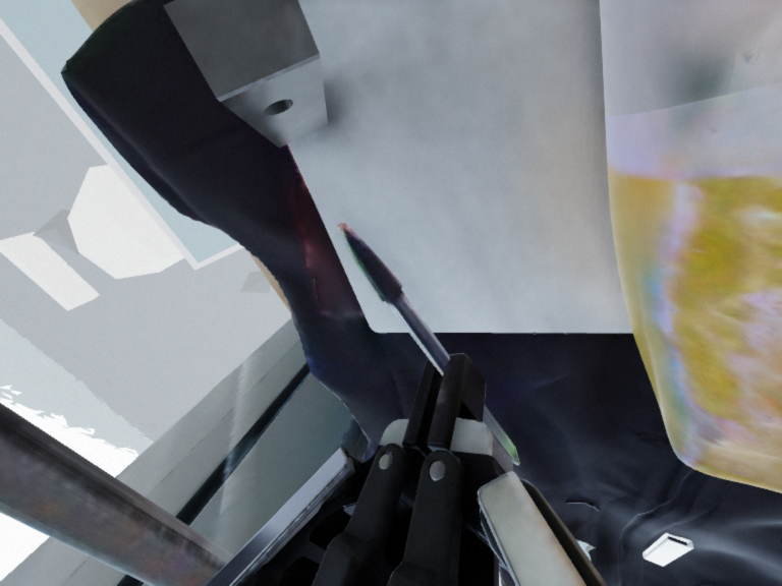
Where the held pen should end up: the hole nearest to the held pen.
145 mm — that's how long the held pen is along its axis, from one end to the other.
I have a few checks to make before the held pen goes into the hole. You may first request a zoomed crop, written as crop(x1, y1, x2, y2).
crop(190, 70, 490, 370)
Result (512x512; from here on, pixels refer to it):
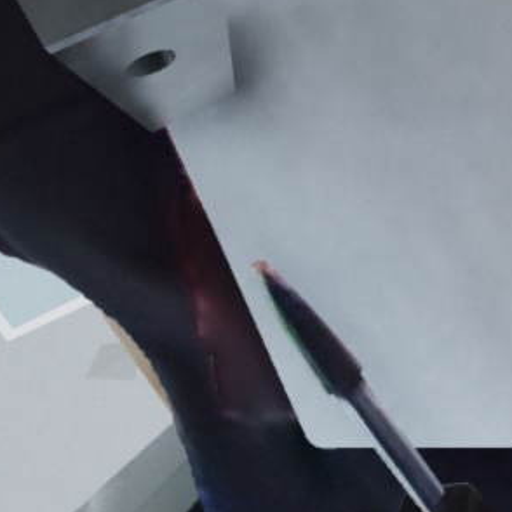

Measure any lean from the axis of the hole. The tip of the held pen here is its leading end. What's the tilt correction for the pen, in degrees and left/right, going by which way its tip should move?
12° right

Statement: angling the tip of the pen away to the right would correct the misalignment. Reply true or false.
true

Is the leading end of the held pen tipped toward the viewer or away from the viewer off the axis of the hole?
Away

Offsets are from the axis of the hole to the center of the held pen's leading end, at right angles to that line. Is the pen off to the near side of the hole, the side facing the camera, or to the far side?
far

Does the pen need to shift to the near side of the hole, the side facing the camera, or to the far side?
near
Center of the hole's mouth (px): [151, 63]
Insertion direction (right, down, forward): [-0.38, -0.83, -0.41]
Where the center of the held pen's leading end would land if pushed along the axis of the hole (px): [159, 64]
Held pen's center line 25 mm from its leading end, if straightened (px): [310, 373]
